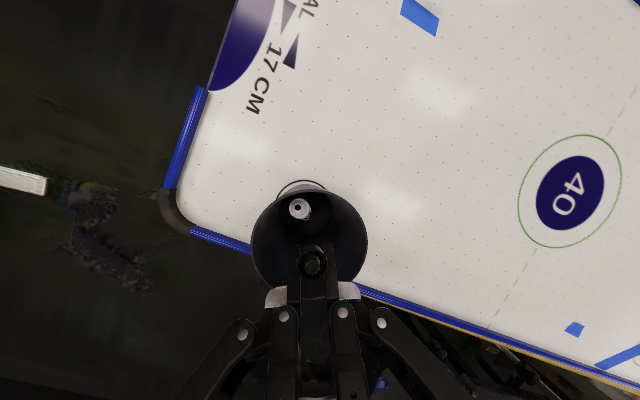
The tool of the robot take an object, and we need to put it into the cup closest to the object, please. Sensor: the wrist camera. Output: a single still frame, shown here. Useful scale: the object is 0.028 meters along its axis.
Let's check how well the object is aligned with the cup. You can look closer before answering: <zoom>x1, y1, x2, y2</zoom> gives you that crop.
<zoom>240, 160, 430, 350</zoom>
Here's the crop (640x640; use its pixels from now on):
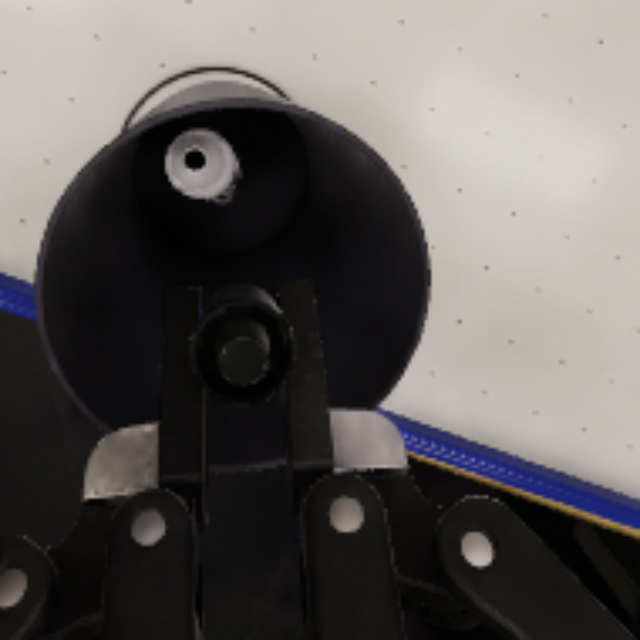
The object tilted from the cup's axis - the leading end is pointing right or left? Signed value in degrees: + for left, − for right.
-1
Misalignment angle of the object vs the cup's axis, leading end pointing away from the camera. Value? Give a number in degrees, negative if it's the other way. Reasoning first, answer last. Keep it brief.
If it were straight, the object would be seen about 26° from end-on
It's seen about 13° from end-on
Its tail end leans 26 - 13 = 13° toward the camera, so its leading end points away from the camera
Final answer: 13
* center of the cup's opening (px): [238, 295]
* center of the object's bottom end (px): [240, 320]
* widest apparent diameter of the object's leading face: 78 px
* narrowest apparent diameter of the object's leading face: 76 px
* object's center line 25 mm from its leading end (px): [243, 355]
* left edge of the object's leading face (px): [202, 326]
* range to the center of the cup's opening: 15.9 cm
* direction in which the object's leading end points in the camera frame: [-0.06, 0.03, 1.00]
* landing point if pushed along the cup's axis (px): [237, 299]
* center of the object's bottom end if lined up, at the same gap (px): [240, 317]
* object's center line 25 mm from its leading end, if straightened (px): [248, 386]
